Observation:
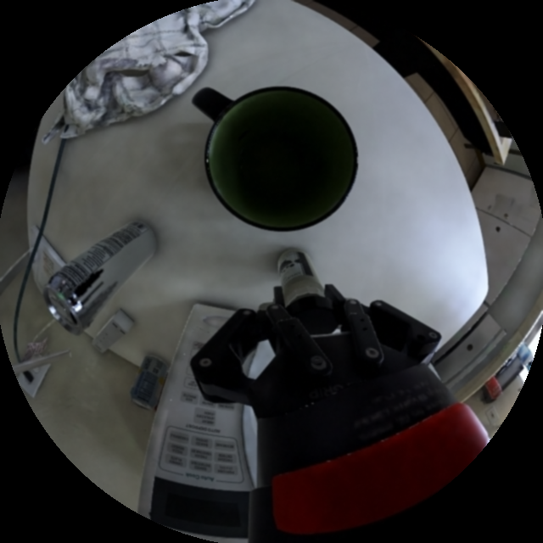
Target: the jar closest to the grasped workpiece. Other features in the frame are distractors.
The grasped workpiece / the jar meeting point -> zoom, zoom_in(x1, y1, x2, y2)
zoom_in(250, 250, 360, 360)
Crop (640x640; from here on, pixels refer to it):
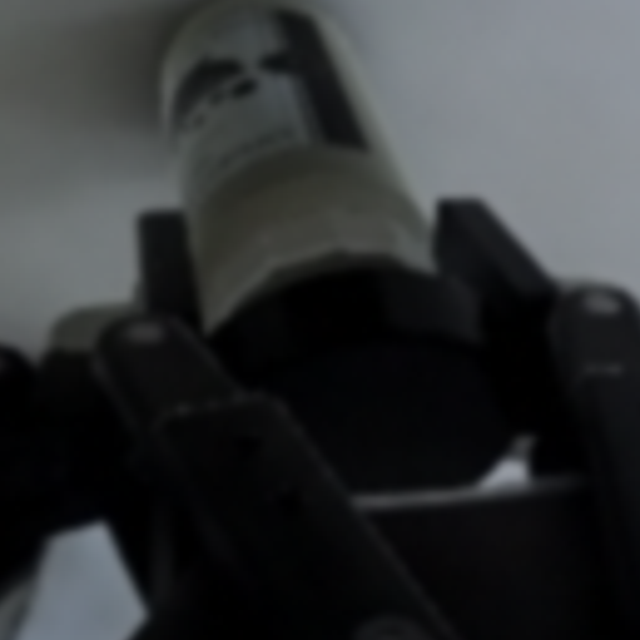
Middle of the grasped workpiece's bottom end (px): (345, 381)
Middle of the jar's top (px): (332, 340)
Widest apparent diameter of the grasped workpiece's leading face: 327 px
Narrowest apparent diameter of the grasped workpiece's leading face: 201 px
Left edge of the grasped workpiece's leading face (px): (186, 418)
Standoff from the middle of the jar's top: 20.6 mm
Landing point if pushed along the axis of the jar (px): (318, 287)
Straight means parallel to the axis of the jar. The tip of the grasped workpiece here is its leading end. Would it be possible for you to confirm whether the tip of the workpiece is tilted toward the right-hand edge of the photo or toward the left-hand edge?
It is tilted toward the right-hand edge.
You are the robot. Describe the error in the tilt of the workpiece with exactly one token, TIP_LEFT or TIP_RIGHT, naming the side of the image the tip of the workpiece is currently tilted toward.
TIP_RIGHT
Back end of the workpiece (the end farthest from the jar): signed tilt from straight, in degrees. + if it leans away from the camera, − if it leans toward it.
7°
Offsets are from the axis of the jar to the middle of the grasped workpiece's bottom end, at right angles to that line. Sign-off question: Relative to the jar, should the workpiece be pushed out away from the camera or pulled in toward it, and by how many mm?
Out away from the camera, 11.4 mm
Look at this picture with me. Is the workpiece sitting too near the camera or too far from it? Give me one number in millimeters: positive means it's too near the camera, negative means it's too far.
+11.4 mm
